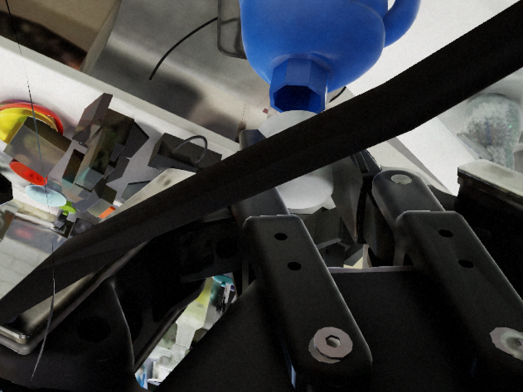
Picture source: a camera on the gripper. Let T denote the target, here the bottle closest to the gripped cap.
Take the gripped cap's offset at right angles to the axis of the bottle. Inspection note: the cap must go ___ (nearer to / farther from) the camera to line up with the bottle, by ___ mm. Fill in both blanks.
Nearer to, 4 mm

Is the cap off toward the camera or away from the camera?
away from the camera

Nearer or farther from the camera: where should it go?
nearer

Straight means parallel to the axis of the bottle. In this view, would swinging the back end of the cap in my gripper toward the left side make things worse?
No

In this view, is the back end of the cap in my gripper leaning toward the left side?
No

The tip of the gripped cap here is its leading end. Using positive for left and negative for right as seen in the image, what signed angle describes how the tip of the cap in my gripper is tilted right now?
14°

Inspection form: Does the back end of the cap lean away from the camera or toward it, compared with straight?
The back end leans 4° toward the camera.

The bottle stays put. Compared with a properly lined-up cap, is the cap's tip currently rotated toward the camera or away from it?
The tip is rotated 4° away from the camera.

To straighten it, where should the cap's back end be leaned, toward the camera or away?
It should be leaned away from the camera.
